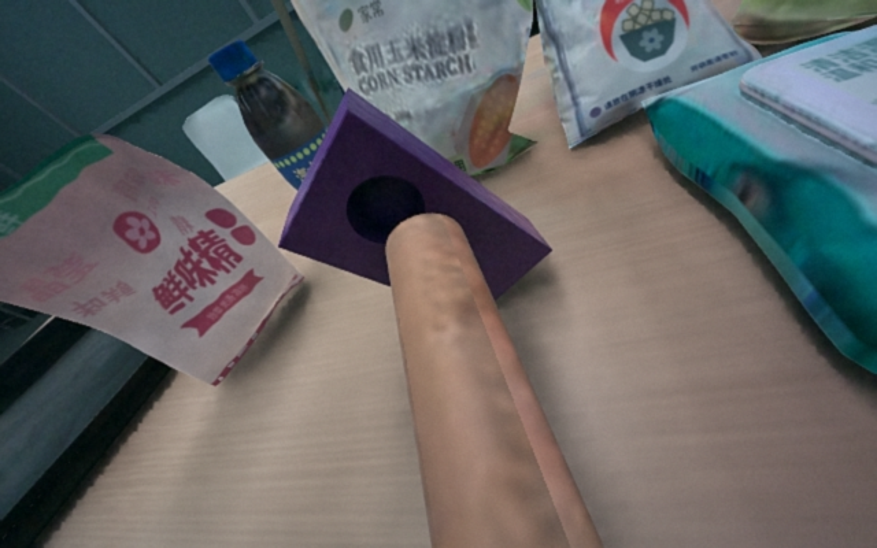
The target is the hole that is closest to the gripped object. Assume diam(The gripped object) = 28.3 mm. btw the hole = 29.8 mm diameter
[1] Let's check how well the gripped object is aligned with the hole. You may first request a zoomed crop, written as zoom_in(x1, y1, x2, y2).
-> zoom_in(130, 30, 590, 490)
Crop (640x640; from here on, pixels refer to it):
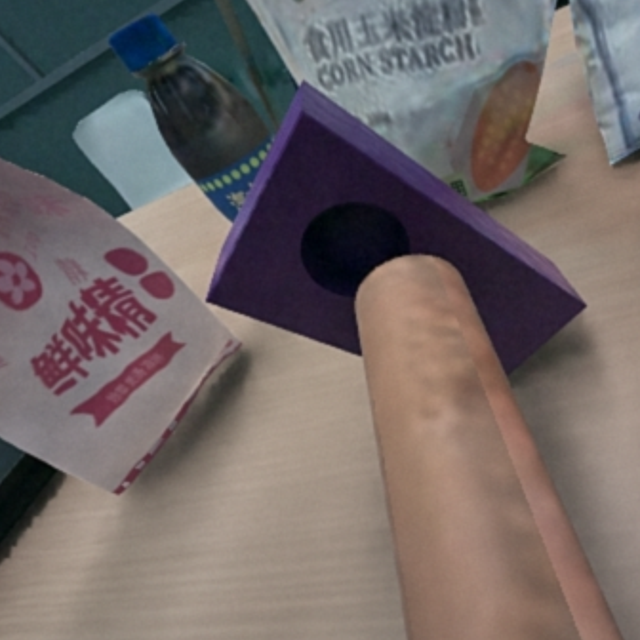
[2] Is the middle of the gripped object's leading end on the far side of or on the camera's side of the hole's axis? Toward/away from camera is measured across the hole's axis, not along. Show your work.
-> Leading end at (410, 298), hole at (357, 253)
Gap along the axis ≈ 17.8 mm
Pushed straight in, it lands at (399, 260)
Its miss has a component of 15.3 px away from the camera
Scale that way ≈ 3.07 px/mm
Offset = 15.3 / 3.07 = 5.0 mm
Answer: Far side
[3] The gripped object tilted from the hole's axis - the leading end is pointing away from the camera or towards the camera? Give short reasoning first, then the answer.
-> Leading end at (410, 298)
50 mm back along its center line: (466, 488)
If it were straight, that would be at (463, 480)
The difference has a component of 10.0 px away from the camera
At about 2.57 px/mm, that's 10.0 / 2.57 = 3.9 mm
Its back end leans asin(3.9 / 50) = 4° that way, so its leading end points towards the camera
Answer: Towards
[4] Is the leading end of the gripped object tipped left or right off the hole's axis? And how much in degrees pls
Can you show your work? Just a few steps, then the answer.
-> Leading end at (410, 298)
50 mm back along its center line: (466, 488)
If it were straight, that would be at (463, 480)
The difference has a component of 2.7 px right
At about 5.84 px/mm, that's 2.7 / 5.84 = 0.5 mm
Its back end leans asin(0.5 / 50) = 1° that way, so its leading end points left
Answer: Left, 1°
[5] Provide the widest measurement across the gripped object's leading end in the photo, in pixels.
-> 111 px
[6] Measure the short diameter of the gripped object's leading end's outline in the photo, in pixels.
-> 81 px
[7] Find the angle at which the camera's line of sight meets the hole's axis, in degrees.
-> 31°
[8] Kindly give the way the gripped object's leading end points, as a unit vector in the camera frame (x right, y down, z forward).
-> [-0.23, -0.73, 0.64]
